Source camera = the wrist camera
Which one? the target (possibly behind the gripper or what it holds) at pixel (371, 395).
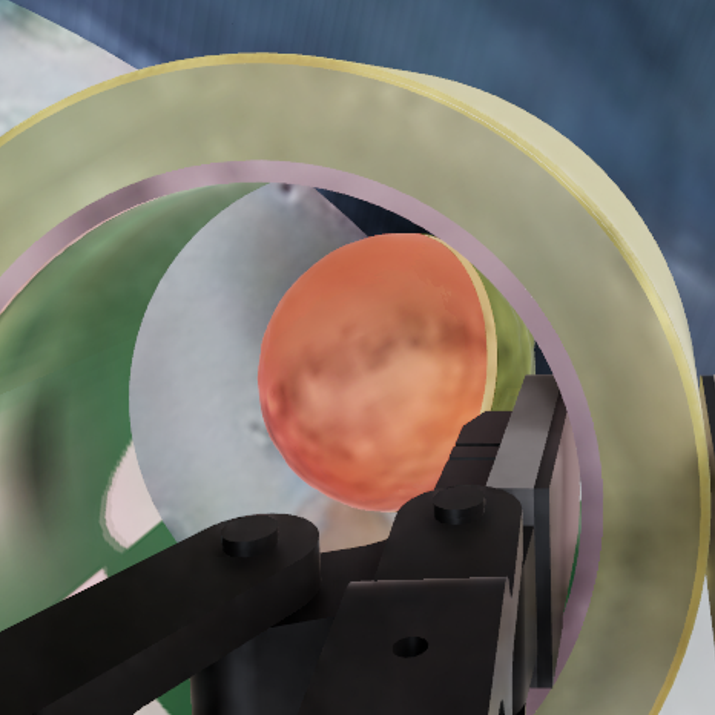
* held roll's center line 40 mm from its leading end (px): [279, 484]
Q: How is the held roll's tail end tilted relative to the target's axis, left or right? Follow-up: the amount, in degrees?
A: left, 3°
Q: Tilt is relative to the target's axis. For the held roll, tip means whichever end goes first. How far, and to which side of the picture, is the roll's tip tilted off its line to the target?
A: 3° to the right
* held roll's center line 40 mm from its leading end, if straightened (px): [295, 467]
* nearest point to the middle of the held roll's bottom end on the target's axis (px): [366, 401]
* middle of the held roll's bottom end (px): [364, 400]
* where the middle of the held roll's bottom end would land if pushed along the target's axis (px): [370, 395]
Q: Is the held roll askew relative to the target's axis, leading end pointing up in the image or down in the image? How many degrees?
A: up, 3°
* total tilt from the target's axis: 4°
